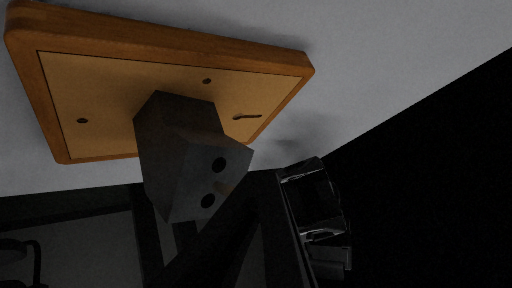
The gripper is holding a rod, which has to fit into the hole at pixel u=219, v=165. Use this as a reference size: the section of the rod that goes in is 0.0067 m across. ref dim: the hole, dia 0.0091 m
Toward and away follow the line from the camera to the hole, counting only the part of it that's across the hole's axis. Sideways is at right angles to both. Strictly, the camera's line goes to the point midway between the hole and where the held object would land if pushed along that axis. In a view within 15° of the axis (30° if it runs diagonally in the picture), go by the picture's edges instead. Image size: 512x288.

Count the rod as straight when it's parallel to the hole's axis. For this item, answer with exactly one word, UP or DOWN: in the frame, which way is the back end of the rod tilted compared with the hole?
UP

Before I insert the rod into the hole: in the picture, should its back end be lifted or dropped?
Dropped

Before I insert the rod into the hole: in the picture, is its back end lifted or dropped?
Lifted

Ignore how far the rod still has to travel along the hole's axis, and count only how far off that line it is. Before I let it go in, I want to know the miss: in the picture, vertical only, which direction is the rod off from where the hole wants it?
Down

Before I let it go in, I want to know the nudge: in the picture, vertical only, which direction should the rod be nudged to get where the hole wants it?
Up

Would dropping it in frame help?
No
